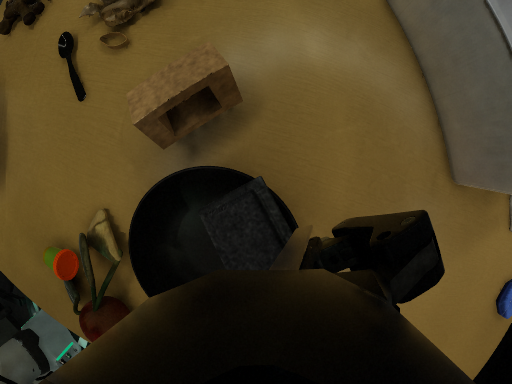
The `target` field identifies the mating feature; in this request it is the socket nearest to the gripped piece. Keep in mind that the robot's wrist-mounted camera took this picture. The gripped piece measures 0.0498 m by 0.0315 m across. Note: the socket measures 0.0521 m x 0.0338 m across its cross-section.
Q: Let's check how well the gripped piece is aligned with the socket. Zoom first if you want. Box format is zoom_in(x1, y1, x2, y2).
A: zoom_in(80, 60, 350, 330)
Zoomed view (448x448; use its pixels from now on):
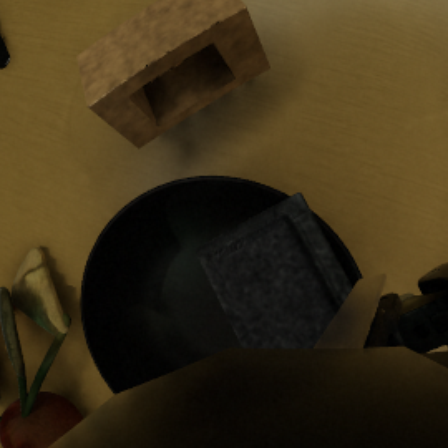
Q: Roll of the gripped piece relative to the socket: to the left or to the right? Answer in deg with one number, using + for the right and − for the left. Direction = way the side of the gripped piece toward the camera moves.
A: +1
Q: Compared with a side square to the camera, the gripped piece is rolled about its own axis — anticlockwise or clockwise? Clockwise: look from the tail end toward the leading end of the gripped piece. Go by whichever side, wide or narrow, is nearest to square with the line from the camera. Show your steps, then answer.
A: Across its leading end, its midline runs from [205, 252] to [303, 198]
Square to the camera, that would run from [203, 251] to [303, 200]
So it's rolled about 7° anticlockwise
Final answer: anticlockwise
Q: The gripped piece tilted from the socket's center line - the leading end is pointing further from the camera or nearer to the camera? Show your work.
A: If it were straight, the gripped piece would be seen about 69° from end-on
It's seen about 76° from end-on
Its tail end leans 76 - 69 = 7° further from the camera, so its leading end points nearer to the camera
Final answer: nearer
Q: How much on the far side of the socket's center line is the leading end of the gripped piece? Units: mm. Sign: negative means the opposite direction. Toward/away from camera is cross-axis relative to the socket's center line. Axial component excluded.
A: +6.0
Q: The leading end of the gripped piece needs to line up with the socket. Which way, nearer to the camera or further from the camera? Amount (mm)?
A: 6.0 mm nearer
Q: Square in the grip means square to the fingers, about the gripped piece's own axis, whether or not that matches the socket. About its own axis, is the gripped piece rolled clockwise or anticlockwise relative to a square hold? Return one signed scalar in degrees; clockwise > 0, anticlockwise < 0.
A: +1
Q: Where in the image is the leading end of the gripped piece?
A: [253, 225]
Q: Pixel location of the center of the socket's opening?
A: [183, 86]
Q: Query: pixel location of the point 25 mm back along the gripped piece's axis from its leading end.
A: [279, 276]
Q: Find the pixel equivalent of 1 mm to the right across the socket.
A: 1.9
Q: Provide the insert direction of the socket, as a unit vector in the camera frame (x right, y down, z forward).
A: [-0.47, -0.82, 0.32]
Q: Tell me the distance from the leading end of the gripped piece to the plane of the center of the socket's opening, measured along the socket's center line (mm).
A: 86.1
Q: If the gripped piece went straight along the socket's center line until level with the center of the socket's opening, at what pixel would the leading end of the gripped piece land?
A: [186, 93]
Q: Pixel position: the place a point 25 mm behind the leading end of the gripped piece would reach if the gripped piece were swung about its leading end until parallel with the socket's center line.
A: [279, 275]
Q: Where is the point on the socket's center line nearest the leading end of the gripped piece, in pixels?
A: [251, 220]
